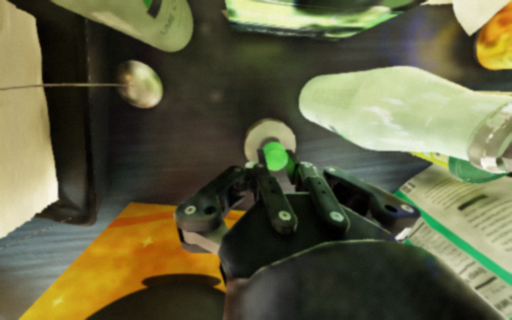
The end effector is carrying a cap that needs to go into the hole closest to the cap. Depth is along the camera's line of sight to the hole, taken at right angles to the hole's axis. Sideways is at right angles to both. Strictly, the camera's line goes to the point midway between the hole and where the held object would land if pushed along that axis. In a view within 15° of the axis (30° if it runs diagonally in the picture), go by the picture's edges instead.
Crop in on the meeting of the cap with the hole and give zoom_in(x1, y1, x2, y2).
zoom_in(210, 90, 310, 190)
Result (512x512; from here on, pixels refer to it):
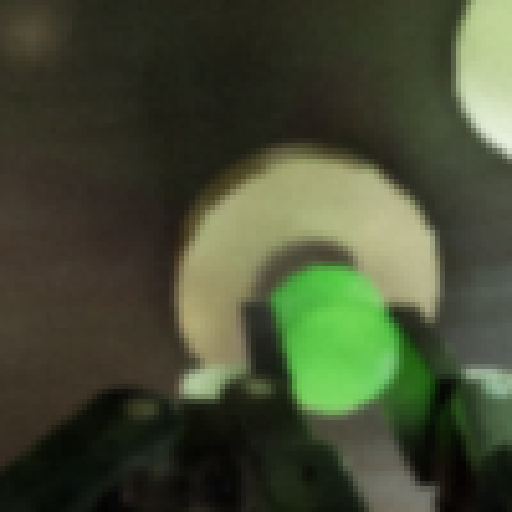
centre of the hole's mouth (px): (309, 294)
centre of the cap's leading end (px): (322, 319)
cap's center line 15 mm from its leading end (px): (335, 351)
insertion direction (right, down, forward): [-0.09, -0.43, 0.90]
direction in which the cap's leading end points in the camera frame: [-0.08, -0.47, 0.88]
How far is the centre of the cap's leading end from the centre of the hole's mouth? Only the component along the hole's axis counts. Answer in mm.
Hard to tell from this far: roughly 6 to 25 mm. A closer look would help.
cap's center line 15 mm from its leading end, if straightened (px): (336, 348)
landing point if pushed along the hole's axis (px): (312, 300)
